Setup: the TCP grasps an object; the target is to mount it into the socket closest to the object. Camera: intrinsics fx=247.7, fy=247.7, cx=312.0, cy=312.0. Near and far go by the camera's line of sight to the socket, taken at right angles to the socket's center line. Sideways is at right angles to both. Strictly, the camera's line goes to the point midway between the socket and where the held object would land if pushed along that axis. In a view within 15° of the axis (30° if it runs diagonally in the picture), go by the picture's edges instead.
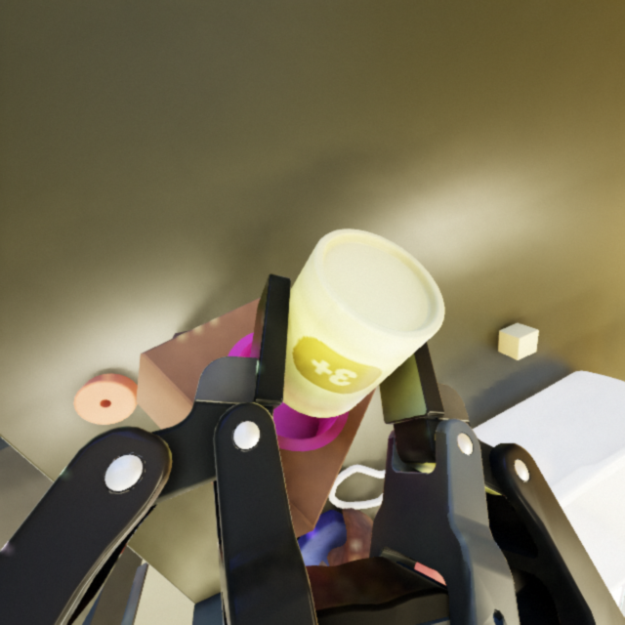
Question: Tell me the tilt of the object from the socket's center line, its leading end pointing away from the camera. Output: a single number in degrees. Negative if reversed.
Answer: 14

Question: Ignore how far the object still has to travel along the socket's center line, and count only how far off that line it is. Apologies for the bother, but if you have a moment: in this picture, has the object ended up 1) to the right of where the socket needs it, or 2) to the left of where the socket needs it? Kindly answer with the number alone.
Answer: 1

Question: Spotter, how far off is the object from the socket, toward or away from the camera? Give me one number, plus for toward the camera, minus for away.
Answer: -2.5 mm

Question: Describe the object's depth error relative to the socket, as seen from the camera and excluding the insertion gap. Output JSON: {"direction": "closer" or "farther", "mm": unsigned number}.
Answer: {"direction": "farther", "mm": 2.5}

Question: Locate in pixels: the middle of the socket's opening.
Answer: [292, 379]

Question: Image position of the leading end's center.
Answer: [317, 357]

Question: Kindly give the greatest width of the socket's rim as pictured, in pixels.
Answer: 117 px

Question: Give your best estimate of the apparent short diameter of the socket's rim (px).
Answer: 92 px

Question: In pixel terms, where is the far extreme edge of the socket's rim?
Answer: [315, 349]

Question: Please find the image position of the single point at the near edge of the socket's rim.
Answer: [258, 423]

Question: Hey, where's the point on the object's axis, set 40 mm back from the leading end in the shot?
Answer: [366, 296]

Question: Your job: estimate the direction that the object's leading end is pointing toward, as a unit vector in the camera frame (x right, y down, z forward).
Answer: [-0.33, 0.57, 0.75]

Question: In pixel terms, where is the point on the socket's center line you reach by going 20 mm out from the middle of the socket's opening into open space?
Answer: [312, 352]

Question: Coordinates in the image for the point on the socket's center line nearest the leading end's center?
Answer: [309, 356]

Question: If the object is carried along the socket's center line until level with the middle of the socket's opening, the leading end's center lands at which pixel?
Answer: [300, 380]
